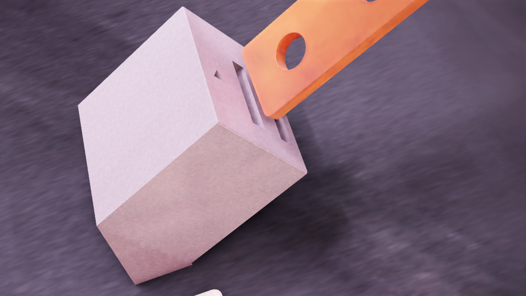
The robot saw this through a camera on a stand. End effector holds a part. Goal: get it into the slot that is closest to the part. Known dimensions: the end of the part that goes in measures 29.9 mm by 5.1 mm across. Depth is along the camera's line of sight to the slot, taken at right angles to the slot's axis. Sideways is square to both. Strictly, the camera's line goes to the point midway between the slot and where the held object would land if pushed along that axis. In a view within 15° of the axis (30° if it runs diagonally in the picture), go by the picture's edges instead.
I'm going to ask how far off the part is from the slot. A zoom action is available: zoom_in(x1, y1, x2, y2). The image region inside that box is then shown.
zoom_in(220, 0, 410, 190)
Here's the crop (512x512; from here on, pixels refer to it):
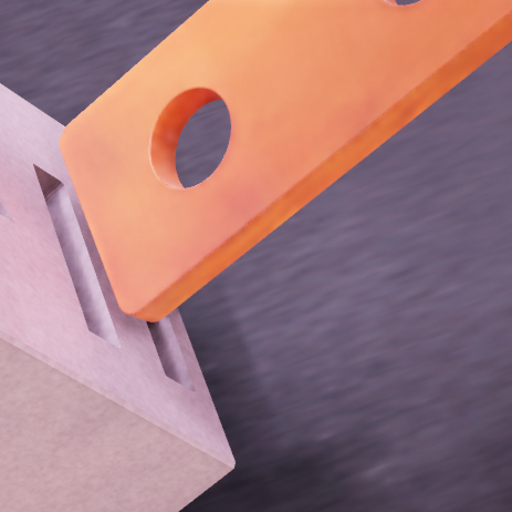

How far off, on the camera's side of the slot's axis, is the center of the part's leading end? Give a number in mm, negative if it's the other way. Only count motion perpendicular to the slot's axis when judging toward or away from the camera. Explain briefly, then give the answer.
Leading end at [101, 232], slot at [76, 254]
Gap along the axis ≈ 4.4 mm
Pushed straight in, it lands at [76, 253]
Its miss has a component of 0.4 px away from the camera
Scale that way ≈ 2.81 px/mm
Offset = 0.4 / 2.81 = 0.1 mm
Answer: -0.1

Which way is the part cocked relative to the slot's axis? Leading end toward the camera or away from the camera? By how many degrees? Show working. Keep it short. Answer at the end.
If it were straight, the part would be seen about 70° from end-on
It's seen about 64° from end-on
Its rear end leans 70 - 64 = 6° toward the camera, so its leading end points away from the camera
Answer: Away, 6°

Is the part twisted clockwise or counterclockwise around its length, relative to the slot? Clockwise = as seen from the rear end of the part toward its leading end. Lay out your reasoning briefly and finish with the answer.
Across its leading end, its midline runs from [66, 143] to [137, 325]
Matched to the slot, that would run from [80, 150] to [122, 319]
So it's rolled about 10° counterclockwise
Answer: Counterclockwise

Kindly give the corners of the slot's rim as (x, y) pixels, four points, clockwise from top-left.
[32, 163], [64, 183], [122, 350], [88, 330]

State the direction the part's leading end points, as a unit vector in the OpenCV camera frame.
[-0.69, 0.54, 0.48]

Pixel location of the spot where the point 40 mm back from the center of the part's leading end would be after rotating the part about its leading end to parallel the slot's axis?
[338, 29]
